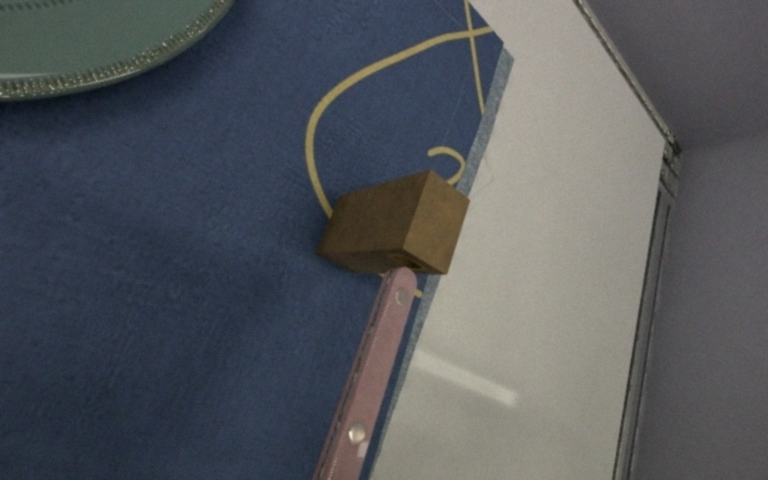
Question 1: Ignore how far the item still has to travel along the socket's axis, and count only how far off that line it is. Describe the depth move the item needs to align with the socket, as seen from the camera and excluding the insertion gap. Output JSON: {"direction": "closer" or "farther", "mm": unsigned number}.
{"direction": "farther", "mm": 5}
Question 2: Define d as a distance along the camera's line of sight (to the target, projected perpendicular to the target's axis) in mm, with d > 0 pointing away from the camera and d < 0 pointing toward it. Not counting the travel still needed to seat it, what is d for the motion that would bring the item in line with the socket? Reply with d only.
5
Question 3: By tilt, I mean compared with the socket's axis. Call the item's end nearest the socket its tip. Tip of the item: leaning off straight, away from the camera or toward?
Away
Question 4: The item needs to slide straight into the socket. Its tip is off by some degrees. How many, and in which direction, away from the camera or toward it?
11 degrees, away from the camera.
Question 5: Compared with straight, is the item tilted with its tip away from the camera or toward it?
It's tilted with its tip away from the camera.
